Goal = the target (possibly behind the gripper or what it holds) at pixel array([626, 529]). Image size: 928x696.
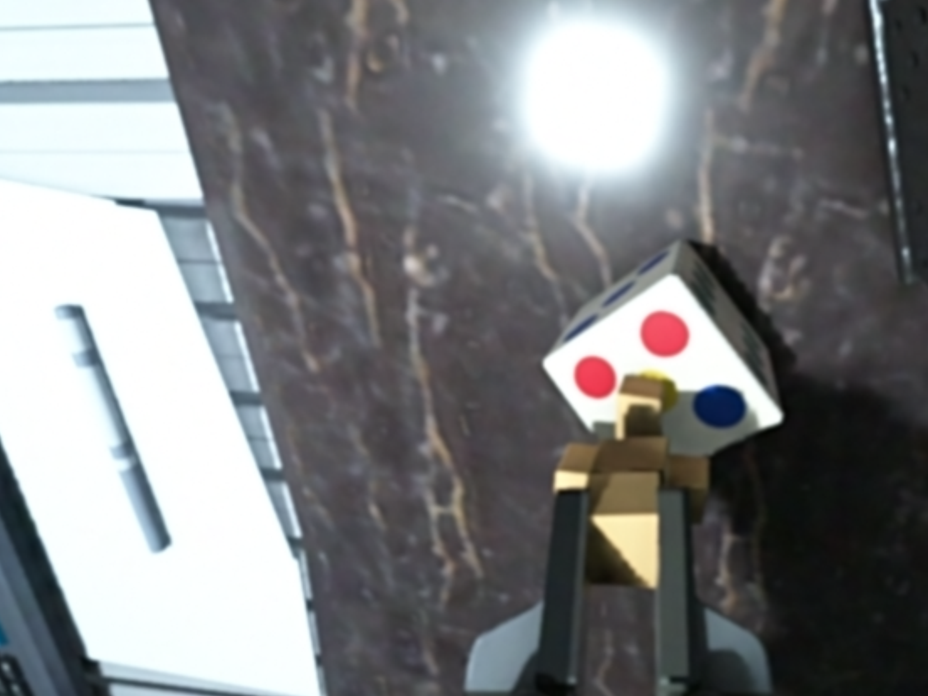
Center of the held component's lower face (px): (623, 506)
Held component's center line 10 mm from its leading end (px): (621, 537)
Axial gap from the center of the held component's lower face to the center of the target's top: 2.4 mm
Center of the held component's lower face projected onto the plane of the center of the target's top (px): (624, 500)

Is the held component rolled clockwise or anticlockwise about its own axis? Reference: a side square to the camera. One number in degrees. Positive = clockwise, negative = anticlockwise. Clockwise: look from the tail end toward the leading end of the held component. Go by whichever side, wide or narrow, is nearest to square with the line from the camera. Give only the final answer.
-5

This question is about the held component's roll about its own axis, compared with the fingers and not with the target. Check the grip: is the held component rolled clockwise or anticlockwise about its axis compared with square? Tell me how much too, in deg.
Anticlockwise, 3°

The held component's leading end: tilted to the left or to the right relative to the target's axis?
Left

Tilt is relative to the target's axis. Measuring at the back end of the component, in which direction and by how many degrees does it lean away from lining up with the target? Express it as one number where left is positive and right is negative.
-7°

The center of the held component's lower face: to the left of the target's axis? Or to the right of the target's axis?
Left

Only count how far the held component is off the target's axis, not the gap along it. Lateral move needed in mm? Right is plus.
2.0 mm

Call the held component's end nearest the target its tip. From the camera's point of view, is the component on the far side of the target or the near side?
The near side
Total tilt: 7°
